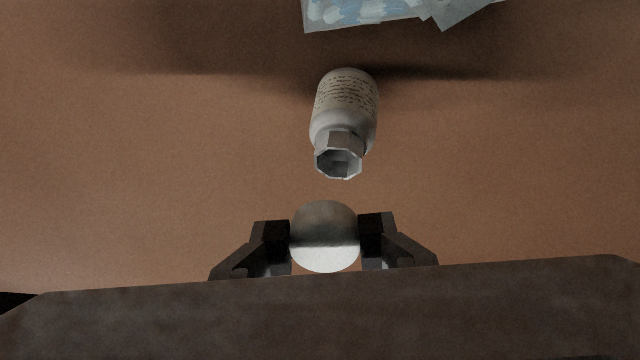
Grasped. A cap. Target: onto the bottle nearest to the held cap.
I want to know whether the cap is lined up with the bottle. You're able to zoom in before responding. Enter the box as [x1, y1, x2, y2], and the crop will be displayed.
[220, 130, 400, 310]
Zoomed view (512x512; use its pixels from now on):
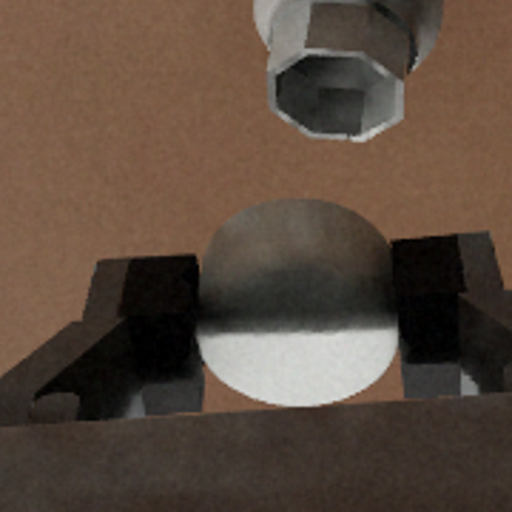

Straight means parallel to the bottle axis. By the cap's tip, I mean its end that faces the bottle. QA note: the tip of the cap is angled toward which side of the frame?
Left

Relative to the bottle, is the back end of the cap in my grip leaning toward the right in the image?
Yes
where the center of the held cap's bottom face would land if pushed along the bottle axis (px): [324, 107]

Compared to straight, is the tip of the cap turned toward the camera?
No

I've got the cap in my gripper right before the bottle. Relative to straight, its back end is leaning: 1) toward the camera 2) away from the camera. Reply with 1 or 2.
1
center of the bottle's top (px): [335, 96]

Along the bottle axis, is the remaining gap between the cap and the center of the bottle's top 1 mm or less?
no
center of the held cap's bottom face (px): [298, 272]

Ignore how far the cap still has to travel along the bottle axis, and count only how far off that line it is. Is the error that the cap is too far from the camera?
Yes

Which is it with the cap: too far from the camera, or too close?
Too far from the camera, 3.1 mm.
